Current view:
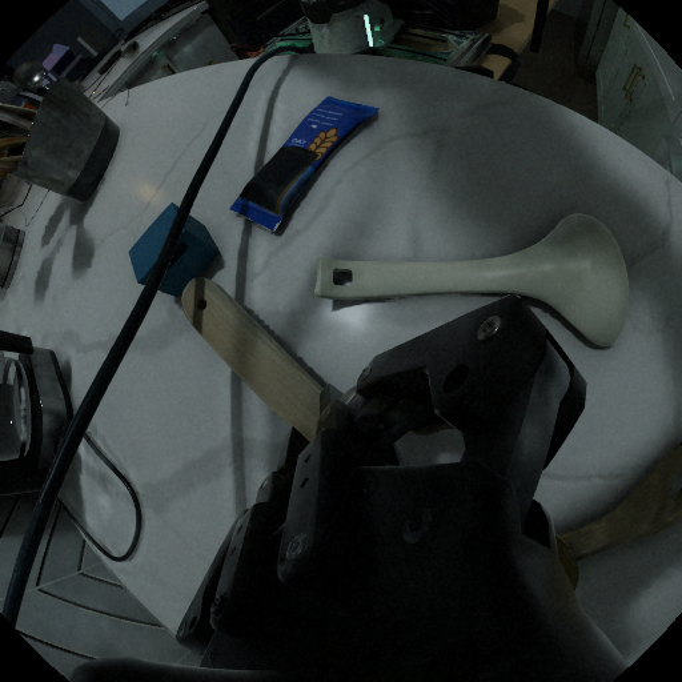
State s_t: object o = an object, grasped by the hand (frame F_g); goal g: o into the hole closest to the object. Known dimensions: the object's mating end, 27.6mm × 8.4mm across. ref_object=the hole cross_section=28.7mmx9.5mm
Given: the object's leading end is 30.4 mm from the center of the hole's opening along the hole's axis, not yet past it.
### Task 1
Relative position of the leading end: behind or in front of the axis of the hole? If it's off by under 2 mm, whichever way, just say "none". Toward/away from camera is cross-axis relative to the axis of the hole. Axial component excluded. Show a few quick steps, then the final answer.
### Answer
Leading end at (190, 286), hole at (171, 258)
Gap along the axis ≈ 30.4 mm
Pushed straight in, it lands at (175, 255)
Its miss has a component of 0.9 px toward the viewer
Scale that way ≈ 1.01 px/mm
Offset = 0.9 / 1.01 = 0.9 mm
=> none

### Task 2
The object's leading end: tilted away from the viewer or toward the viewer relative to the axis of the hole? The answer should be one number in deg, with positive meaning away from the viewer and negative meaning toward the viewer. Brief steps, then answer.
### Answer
Leading end at (190, 286)
50 mm back along its center line: (235, 338)
If it were straight, that would be at (222, 350)
The difference has a component of 2.8 px toward the viewer
At about 0.8 px/mm, that's 2.8 / 0.8 = 3.5 mm
Its tail end leans asin(3.5 / 50) = 4° that way, so its leading end points away from the viewer
=> +4

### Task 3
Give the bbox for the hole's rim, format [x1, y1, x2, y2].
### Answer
[154, 241, 190, 275]

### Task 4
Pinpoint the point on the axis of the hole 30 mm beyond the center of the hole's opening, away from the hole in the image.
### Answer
(185, 289)

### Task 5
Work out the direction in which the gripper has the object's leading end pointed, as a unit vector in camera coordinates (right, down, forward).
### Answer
[-0.73, -0.64, 0.24]

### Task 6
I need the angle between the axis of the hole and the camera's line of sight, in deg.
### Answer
45
